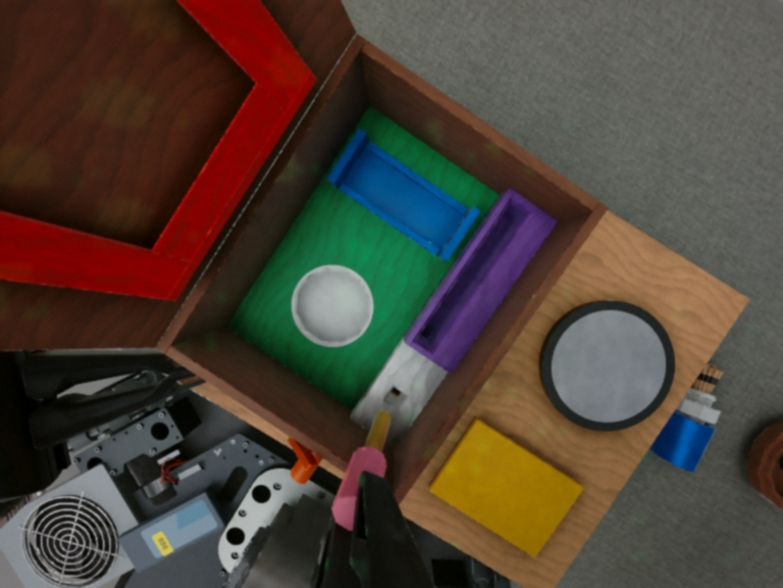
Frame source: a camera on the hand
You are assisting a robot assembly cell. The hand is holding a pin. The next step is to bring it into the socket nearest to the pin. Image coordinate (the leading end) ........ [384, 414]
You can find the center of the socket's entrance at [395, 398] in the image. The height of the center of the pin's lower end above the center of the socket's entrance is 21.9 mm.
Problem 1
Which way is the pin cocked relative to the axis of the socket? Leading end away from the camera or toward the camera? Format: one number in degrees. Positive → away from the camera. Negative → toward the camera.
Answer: -11
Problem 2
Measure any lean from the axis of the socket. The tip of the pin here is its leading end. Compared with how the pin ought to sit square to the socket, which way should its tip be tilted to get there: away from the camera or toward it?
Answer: Away from the camera
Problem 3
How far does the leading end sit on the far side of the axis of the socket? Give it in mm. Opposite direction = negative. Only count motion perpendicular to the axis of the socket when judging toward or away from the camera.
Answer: -0.6
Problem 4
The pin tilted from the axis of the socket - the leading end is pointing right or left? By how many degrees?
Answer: right, 8°
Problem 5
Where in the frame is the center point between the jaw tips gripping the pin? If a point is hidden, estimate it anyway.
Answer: [354, 487]
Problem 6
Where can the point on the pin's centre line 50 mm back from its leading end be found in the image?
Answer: [353, 508]
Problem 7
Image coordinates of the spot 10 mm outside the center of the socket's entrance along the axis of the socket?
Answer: [395, 405]
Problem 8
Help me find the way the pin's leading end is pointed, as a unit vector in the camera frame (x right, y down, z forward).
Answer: [0.16, -0.24, 0.96]
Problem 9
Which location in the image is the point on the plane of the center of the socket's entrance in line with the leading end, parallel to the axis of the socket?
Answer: [386, 396]
